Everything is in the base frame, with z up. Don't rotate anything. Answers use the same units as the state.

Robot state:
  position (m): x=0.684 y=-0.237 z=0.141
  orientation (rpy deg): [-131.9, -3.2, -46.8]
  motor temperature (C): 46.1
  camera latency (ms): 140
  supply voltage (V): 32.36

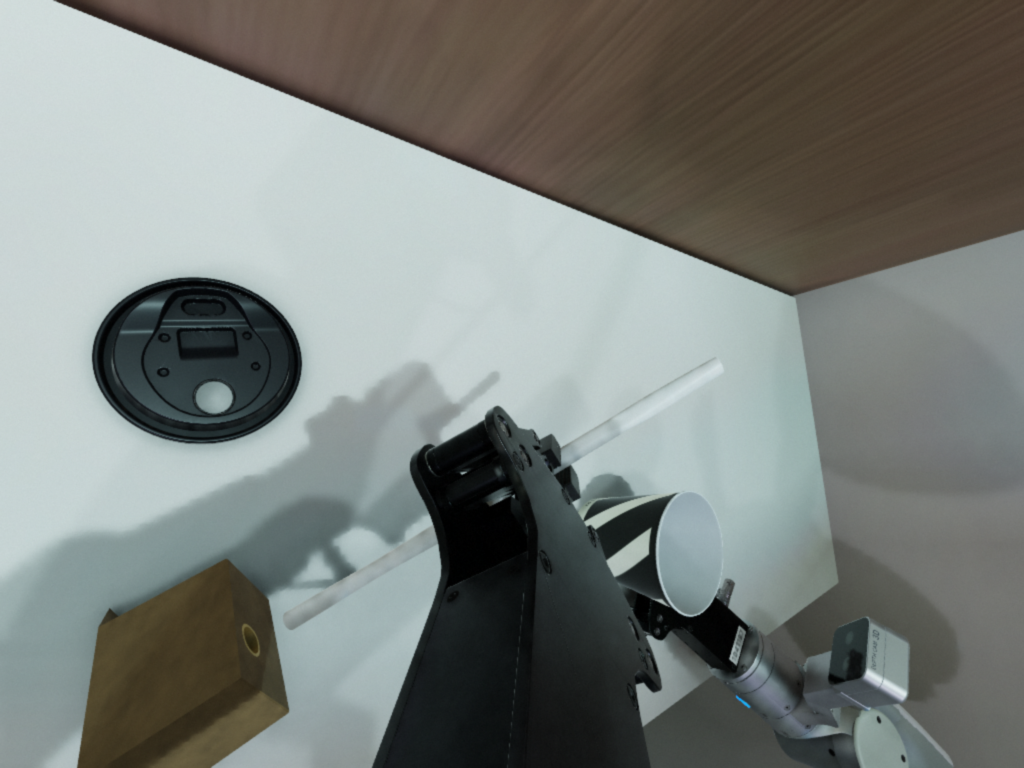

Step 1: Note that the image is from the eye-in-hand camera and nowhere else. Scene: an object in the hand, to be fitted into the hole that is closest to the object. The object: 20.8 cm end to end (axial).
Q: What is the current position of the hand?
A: x=0.684 y=-0.237 z=0.141
